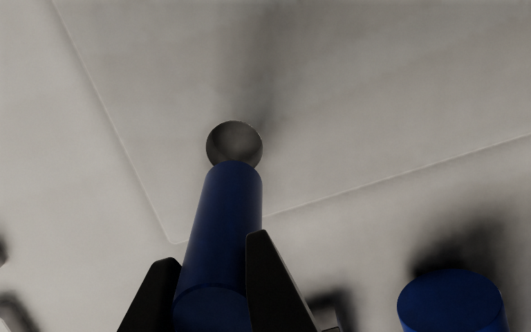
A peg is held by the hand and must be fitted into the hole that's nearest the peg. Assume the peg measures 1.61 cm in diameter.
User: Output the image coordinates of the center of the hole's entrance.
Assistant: (234, 148)
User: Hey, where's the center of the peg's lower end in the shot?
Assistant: (233, 185)
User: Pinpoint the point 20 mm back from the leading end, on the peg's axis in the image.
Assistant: (227, 226)
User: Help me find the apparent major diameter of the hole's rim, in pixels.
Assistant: 57
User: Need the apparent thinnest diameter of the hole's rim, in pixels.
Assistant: 53
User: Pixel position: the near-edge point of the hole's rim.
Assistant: (240, 121)
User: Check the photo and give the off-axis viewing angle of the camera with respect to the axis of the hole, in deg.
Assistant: 19
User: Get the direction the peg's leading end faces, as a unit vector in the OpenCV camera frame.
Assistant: [0.00, -0.44, 0.90]
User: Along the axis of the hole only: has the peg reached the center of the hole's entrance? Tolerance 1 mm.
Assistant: no
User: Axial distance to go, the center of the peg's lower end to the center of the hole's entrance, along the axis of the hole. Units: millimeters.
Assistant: 12.5 mm
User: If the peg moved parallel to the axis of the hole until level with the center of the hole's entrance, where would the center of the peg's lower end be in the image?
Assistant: (236, 169)
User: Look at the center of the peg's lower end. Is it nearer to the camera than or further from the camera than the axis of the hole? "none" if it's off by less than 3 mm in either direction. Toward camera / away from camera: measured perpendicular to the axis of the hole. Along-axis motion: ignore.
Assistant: further
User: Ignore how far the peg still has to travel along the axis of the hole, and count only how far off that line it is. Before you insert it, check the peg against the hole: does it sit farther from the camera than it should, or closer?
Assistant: Farther
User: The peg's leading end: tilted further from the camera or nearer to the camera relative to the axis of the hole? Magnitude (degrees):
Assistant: 6° nearer
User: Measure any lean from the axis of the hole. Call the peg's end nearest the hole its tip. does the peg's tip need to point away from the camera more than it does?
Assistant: yes
